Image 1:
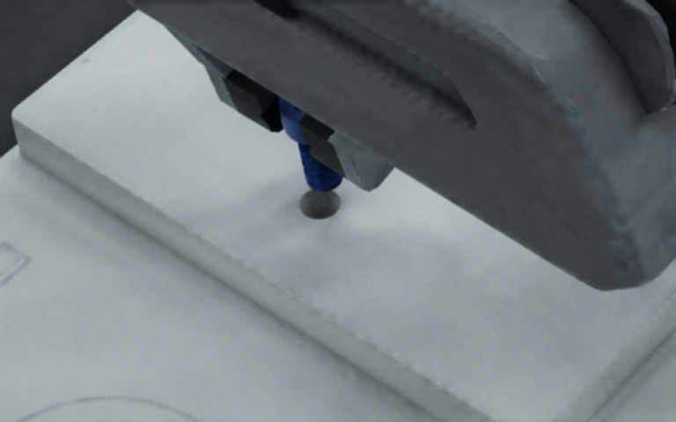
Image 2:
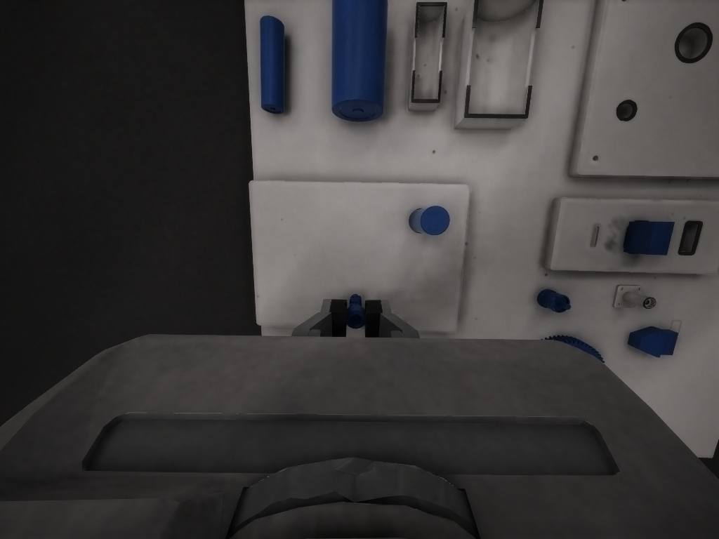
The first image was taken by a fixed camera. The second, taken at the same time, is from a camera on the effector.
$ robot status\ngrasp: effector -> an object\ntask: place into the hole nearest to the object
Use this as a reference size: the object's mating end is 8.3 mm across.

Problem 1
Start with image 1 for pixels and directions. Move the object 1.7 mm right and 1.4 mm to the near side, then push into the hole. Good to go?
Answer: No. That move goes the wrong way. Swing the object's back end 3° right and 7° to the far side, pivoting on its leading end. Move the object 1.7 mm left and 1.4 mm to the near side. Then guide it straight in.
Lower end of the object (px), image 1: (324, 177)
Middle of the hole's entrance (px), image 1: (319, 203)
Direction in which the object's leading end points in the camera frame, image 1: [0.11, 0.56, 0.82]
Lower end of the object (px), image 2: (355, 299)
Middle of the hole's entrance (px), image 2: (355, 300)
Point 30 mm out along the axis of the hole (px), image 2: (353, 314)
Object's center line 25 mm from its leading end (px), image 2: (355, 316)
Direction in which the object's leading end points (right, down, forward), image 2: [-0.02, -0.31, 0.95]
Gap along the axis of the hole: 6.4 mm
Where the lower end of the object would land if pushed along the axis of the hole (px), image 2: (356, 297)
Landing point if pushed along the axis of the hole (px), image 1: (327, 197)
